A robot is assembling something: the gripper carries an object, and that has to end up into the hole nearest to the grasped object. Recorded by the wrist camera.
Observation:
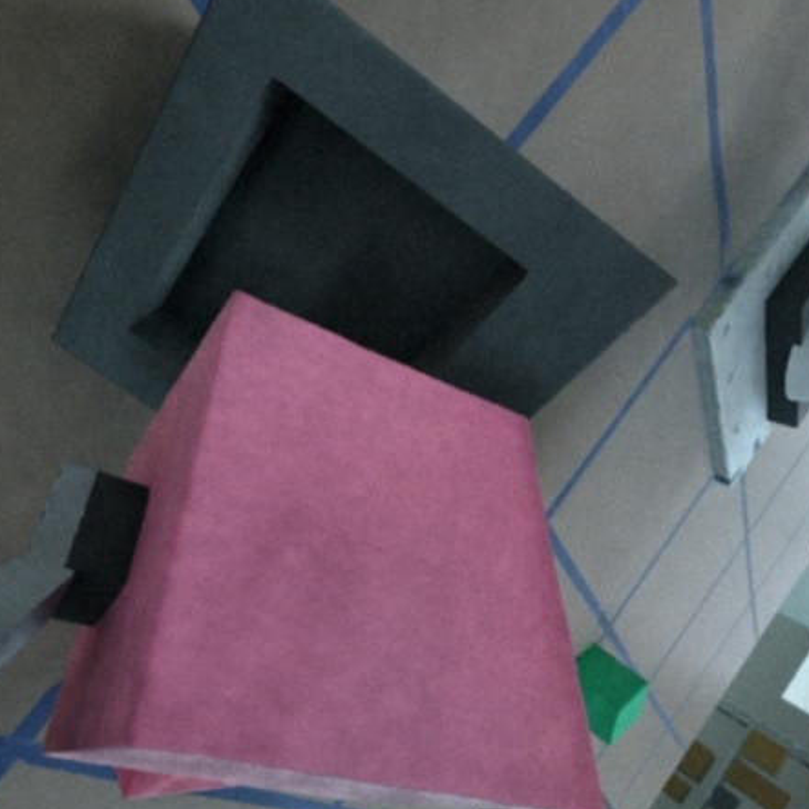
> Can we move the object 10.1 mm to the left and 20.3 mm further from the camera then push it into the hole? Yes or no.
No. That move goes the wrong way. Tilt the object's back end 13 degrees to the left and 25 degrees nearer to the camera, pivoting on its leading end. Roll it 3 degrees clockwise, as seen from its back end. Shift the object 10.1 mm to the left and 20.3 mm nearer to the camera. Then slide it straight in.
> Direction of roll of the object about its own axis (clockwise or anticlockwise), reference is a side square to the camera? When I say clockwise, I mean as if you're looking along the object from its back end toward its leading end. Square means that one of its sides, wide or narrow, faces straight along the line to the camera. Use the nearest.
Clockwise
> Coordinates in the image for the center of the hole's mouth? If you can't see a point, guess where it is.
(309, 303)
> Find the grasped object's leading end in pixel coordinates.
(306, 436)
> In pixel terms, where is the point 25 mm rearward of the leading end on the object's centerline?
(296, 554)
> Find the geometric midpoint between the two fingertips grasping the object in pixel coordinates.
(290, 544)
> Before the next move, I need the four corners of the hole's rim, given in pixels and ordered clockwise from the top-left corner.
(269, 69), (529, 272), (338, 477), (127, 330)
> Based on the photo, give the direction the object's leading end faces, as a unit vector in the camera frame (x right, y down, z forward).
[0.10, -0.80, 0.59]
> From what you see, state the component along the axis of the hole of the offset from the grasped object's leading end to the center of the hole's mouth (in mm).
18.6
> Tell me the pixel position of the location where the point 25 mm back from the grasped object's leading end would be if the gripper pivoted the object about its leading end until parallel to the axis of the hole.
(284, 509)
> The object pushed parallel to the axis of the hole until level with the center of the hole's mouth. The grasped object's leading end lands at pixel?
(318, 398)
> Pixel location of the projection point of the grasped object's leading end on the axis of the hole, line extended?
(294, 329)
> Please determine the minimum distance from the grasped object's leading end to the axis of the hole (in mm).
22.7
